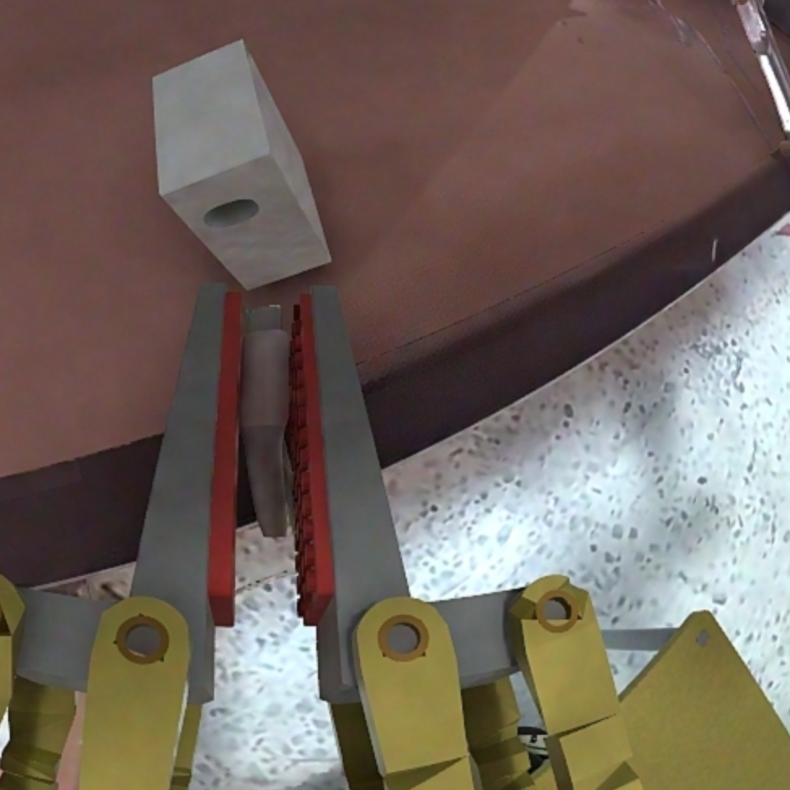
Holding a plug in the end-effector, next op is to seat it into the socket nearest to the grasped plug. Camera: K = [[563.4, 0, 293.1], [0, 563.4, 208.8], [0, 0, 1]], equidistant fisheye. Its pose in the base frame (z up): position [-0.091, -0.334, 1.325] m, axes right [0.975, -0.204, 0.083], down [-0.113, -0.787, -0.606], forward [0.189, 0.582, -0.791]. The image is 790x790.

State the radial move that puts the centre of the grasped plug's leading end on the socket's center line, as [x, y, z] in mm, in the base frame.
[-4.0, 0.0, 3.4]

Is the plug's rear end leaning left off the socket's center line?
Yes

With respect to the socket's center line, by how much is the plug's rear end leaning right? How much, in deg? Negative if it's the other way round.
-10.1

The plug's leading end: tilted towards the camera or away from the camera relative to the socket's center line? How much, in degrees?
Away, 1.1°

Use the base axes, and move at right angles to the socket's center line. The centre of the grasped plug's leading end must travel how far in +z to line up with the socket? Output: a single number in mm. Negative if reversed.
3.4

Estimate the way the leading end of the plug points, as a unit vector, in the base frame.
[0.18, 0.98, 0.00]

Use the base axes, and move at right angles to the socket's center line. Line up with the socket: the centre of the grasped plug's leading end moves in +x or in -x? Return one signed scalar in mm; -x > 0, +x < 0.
4.0

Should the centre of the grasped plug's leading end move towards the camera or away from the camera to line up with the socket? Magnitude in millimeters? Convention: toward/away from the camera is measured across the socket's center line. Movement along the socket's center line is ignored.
Towards, 3.8 mm

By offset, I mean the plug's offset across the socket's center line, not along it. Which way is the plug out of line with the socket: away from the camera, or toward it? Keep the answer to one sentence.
It is out of line away from the camera.
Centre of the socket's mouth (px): [231, 214]
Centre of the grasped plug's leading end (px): [265, 307]
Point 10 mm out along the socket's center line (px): [237, 250]
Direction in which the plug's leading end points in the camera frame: [-0.03, -0.80, 0.60]
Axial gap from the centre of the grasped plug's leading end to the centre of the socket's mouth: 23.2 mm
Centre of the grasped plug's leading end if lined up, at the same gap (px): [247, 302]
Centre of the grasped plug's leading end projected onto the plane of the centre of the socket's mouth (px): [248, 220]
